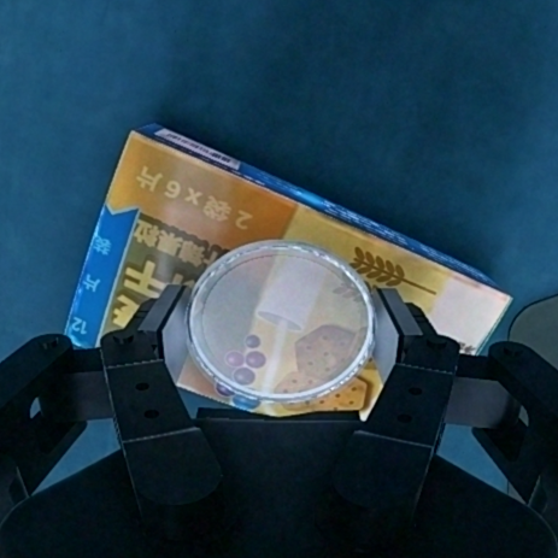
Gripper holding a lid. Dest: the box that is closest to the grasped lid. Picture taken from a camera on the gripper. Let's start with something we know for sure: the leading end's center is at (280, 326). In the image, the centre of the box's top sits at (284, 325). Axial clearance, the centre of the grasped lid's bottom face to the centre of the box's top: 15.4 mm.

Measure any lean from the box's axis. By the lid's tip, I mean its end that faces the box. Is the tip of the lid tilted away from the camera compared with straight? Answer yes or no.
no
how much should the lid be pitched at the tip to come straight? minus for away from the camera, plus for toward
-2°
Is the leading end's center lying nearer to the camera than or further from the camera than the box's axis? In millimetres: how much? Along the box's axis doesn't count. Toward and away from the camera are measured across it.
nearer, 8.8 mm
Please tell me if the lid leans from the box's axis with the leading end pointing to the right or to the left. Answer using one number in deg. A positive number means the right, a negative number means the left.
1
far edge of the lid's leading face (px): (282, 397)
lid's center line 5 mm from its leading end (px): (280, 334)
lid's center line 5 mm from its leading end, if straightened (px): (280, 334)
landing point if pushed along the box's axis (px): (280, 304)
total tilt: 2°
